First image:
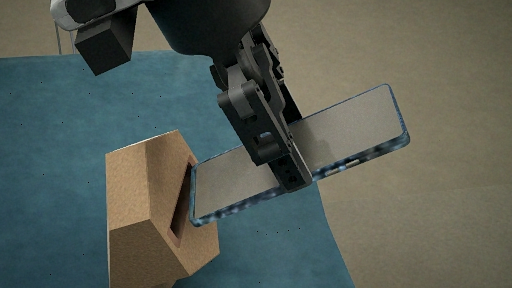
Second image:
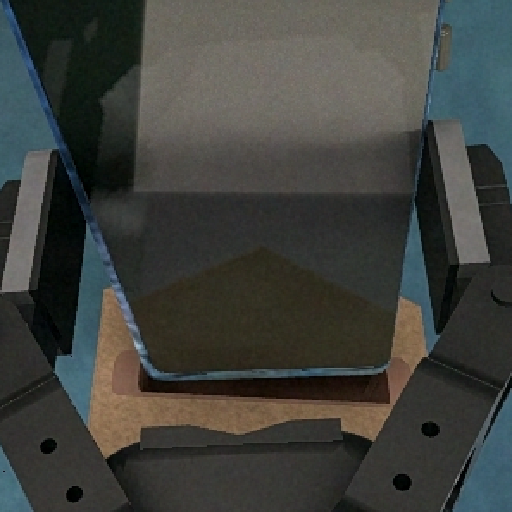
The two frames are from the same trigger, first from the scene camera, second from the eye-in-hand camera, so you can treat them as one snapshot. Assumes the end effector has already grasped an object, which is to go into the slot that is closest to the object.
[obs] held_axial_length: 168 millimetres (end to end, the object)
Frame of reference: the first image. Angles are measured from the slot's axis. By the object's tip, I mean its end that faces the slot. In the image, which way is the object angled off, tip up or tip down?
Tip down
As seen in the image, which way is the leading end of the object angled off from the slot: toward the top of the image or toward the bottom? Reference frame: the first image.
bottom
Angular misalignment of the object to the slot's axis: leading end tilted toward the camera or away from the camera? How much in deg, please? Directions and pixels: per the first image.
toward, 7°
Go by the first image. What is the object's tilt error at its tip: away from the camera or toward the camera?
The tip is off by 7° toward the camera.
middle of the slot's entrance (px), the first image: [184, 199]
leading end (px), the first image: [191, 196]
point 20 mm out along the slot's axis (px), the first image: [207, 192]
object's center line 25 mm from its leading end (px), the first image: [221, 184]
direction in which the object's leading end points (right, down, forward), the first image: [-0.90, 0.38, 0.23]
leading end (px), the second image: [266, 367]
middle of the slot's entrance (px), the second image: [264, 376]
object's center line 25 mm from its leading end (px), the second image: [261, 321]
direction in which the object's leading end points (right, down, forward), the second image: [0.10, 0.52, 0.85]
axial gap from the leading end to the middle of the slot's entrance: 7 mm
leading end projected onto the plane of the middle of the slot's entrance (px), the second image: [264, 378]
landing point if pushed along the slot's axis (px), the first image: [183, 199]
